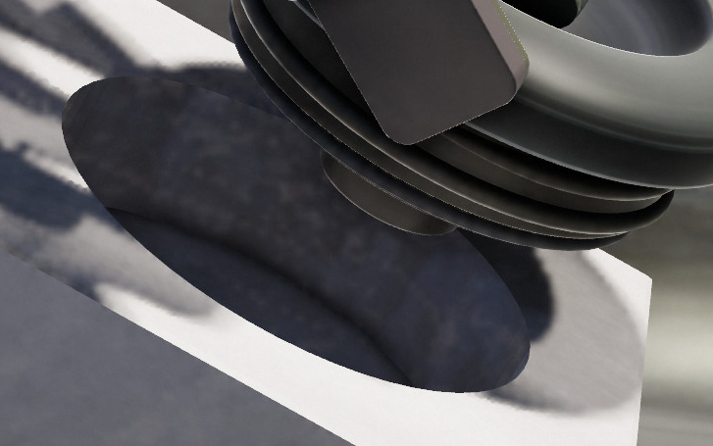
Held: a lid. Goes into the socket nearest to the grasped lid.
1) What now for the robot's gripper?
Tilt the lid's back end 5 degrees farther from the camera, pivoting on its leading end. Shift the lid 8.6 mm left and 25.1 mm closer to the camera. Then slide it straight in.
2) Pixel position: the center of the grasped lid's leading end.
(389, 187)
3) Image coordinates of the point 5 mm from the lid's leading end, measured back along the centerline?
(403, 162)
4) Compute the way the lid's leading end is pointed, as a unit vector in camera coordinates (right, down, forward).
[-0.44, 0.78, 0.45]
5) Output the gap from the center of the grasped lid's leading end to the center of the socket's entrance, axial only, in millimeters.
3.1 mm
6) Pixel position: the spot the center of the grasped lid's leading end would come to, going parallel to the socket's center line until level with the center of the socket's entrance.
(379, 204)
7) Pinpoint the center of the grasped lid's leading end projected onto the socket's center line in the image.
(309, 210)
